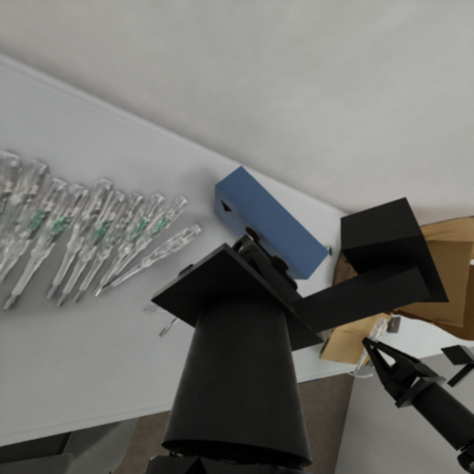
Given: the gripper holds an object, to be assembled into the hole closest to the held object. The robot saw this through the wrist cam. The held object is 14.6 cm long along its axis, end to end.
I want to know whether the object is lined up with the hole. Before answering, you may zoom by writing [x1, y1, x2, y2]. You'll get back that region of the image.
[210, 180, 310, 280]
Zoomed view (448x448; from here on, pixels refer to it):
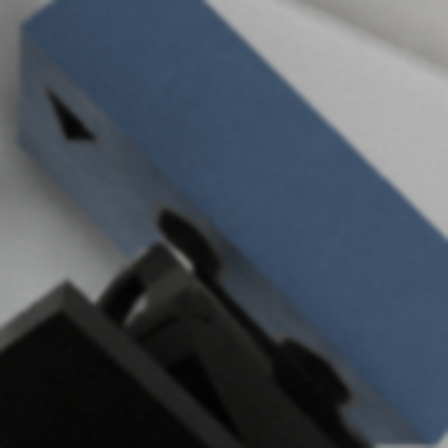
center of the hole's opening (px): [189, 245]
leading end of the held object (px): [178, 255]
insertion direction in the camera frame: [0.71, -0.65, 0.27]
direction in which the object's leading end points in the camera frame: [0.67, -0.73, 0.12]
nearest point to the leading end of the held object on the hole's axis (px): [175, 258]
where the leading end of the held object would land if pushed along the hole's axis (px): [192, 241]

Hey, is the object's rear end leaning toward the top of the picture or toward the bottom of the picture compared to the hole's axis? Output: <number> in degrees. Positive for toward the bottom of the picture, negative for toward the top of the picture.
+4

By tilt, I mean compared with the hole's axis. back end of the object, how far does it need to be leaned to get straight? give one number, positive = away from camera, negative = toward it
-9°

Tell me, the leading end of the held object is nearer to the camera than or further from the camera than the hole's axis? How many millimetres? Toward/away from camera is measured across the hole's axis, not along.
Can't tell exactly from this view: somewhere between 8.0 mm nearer and 3.0 mm further. I'd look again from closer, or from another side.
